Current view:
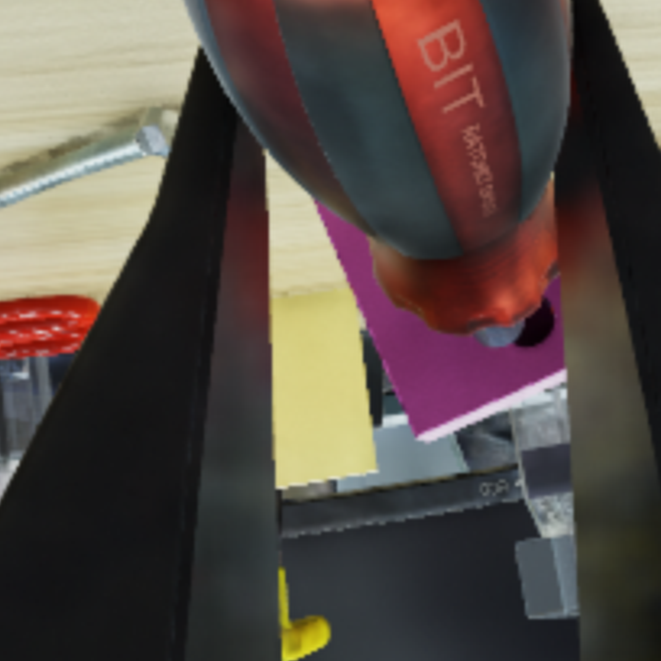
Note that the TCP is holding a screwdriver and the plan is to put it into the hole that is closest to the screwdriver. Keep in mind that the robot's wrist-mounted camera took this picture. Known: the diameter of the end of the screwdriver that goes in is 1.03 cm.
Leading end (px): [496, 320]
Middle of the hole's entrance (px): [526, 318]
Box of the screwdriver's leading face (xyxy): [467, 292, 524, 347]
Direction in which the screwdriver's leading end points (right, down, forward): [0.15, 0.39, 0.91]
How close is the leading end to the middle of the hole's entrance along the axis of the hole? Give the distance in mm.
Unclear when looking along the axis: probably 0 to 18 mm. A side view would help.
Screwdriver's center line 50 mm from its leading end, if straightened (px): [472, 274]
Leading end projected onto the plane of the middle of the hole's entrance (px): [501, 330]
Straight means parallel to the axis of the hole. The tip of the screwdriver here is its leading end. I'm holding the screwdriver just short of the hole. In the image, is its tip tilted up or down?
Down
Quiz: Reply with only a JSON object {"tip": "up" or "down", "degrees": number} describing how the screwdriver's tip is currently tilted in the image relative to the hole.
{"tip": "down", "degrees": 5}
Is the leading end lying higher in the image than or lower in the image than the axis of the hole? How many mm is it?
Lower, 2.1 mm
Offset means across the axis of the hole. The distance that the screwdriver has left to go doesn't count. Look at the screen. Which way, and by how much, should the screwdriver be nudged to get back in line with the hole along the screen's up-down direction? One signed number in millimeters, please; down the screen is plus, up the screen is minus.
-2.1 mm
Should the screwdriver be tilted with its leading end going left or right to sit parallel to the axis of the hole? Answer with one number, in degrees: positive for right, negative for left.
0
